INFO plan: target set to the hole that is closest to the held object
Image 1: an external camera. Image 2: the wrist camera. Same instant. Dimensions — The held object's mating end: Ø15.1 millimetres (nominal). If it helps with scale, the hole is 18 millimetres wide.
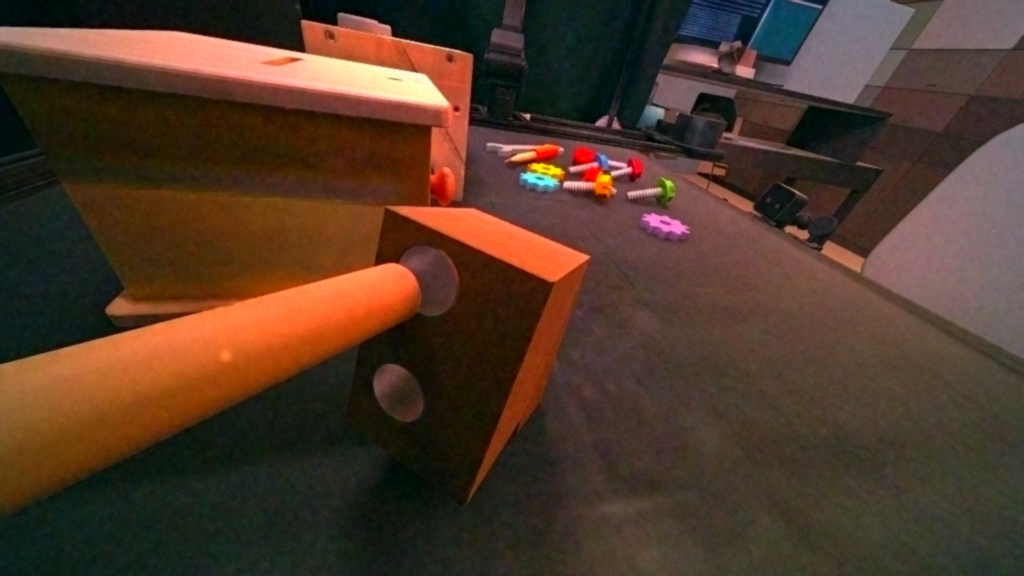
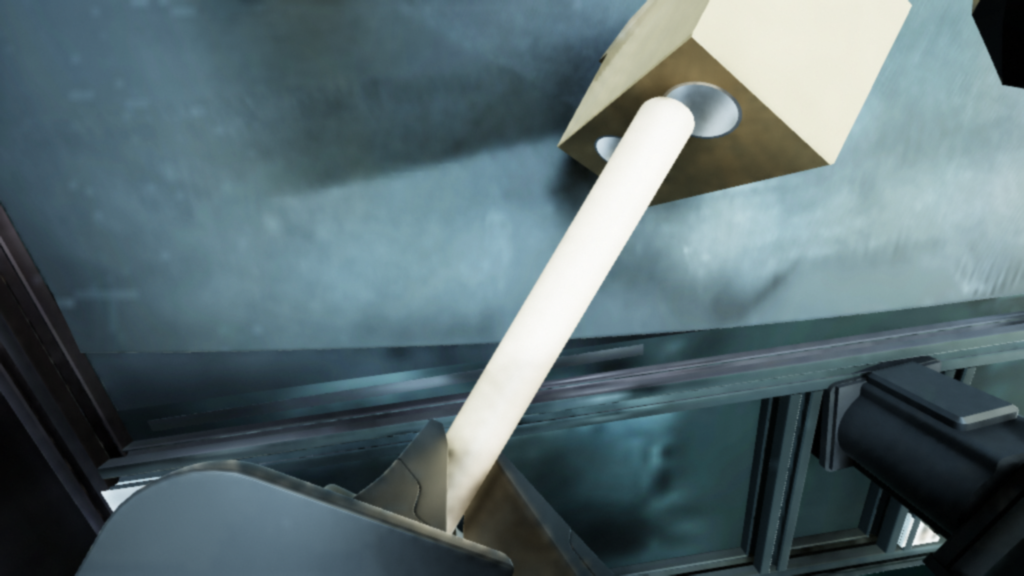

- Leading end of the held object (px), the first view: [402, 289]
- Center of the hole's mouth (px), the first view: [425, 281]
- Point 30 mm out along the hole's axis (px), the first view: [312, 315]
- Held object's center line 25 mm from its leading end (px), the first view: [307, 326]
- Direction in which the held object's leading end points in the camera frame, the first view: [0.42, -0.27, 0.87]
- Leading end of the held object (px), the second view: [669, 112]
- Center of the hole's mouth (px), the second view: [698, 112]
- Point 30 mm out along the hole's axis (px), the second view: [644, 216]
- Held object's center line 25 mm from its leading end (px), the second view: [621, 196]
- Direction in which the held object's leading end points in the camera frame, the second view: [0.50, -0.87, -0.02]
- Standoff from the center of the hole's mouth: 0.15 cm
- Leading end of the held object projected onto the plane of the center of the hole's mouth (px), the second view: [672, 107]
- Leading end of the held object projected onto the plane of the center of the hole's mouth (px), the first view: [406, 288]

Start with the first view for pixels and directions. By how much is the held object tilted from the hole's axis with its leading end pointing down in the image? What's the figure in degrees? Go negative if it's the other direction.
-3.3

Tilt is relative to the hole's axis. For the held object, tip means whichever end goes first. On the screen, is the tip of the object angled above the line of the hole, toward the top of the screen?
Yes

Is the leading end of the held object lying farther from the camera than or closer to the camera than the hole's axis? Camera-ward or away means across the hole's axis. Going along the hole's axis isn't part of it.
Farther

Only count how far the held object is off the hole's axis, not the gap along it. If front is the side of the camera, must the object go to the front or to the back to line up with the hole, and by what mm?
To the front, 6.6 mm.

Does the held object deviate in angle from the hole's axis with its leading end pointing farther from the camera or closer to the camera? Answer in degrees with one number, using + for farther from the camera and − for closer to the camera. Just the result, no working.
-3.0

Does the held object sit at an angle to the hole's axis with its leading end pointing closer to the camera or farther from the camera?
Closer
